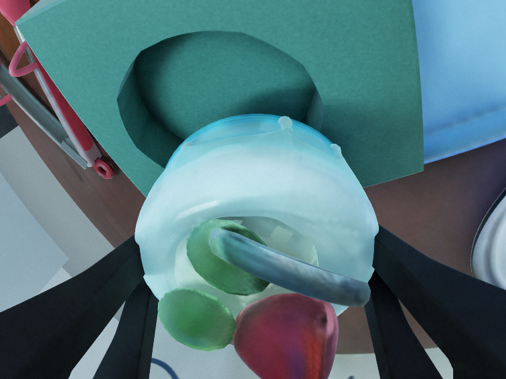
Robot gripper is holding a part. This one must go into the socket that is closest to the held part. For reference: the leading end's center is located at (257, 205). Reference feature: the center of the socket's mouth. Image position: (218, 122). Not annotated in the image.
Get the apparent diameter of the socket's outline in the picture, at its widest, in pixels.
207
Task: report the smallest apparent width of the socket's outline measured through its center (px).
152
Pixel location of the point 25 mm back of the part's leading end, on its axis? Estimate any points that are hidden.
(257, 251)
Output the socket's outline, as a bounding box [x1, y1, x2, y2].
[118, 31, 324, 184]
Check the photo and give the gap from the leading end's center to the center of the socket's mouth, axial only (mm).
17.2
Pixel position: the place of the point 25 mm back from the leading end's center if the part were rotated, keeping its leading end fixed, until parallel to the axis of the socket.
(256, 271)
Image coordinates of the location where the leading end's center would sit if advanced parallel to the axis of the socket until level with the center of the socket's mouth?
(257, 166)
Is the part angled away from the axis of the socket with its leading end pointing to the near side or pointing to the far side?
Far side
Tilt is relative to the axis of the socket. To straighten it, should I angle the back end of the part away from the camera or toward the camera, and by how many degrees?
Away from the camera, 23 degrees
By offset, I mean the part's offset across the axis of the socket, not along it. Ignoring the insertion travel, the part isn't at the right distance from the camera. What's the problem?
It's too far from the camera.
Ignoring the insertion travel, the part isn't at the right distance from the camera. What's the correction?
Bring it closer to the camera.
